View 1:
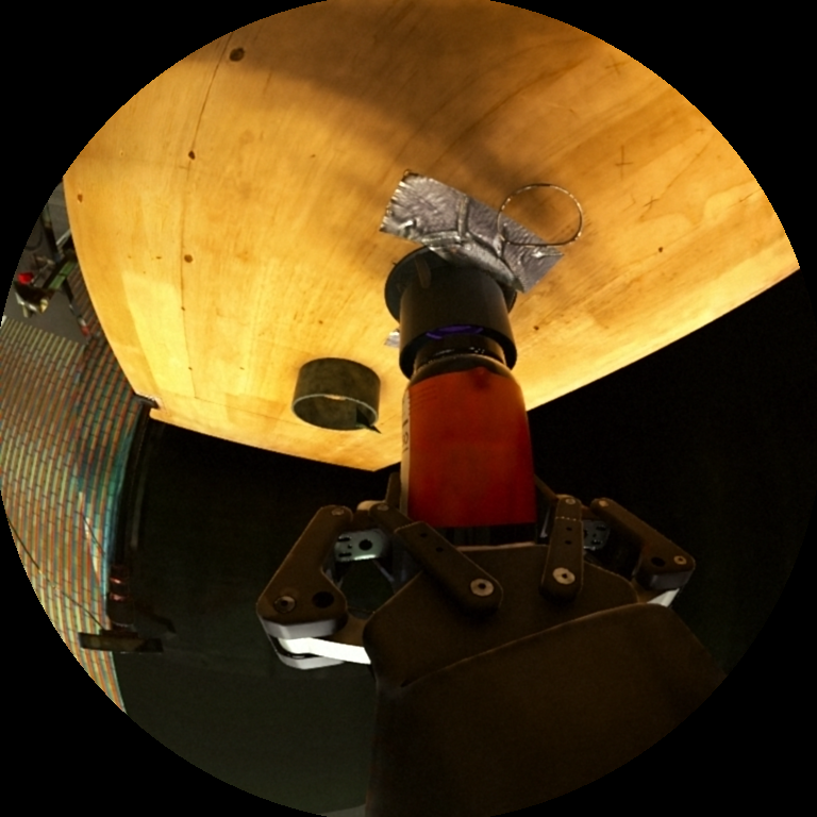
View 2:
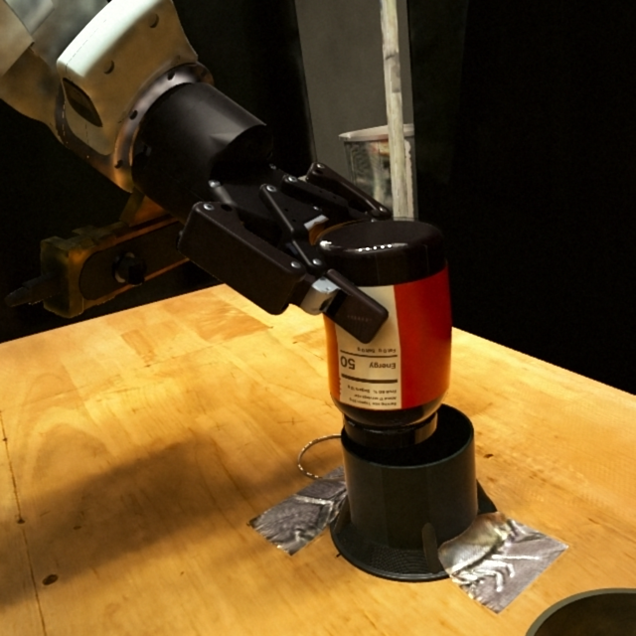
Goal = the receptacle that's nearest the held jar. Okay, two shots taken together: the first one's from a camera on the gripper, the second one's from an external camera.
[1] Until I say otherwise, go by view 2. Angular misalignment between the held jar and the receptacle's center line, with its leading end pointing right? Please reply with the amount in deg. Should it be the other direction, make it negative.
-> -1
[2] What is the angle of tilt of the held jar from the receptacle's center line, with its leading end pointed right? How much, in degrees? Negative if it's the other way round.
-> -1
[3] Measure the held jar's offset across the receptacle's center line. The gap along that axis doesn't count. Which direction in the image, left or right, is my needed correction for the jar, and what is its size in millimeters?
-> Right, 10 mm
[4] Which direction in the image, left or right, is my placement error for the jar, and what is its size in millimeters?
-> Left, 10 mm
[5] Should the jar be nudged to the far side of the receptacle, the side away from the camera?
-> No
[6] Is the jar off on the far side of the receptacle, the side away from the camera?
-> Yes
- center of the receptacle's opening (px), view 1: (458, 364)
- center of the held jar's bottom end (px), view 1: (459, 360)
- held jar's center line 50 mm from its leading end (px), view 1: (464, 436)
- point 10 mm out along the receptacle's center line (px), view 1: (459, 377)
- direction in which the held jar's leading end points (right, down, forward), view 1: [0.02, -0.91, 0.41]
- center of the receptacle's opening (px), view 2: (406, 430)
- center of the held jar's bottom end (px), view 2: (389, 423)
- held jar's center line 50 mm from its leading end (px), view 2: (384, 348)
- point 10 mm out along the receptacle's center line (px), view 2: (404, 415)
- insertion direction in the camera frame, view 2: [0.12, 0.93, 0.34]
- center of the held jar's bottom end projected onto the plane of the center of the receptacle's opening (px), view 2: (390, 429)
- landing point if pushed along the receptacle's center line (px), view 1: (458, 355)
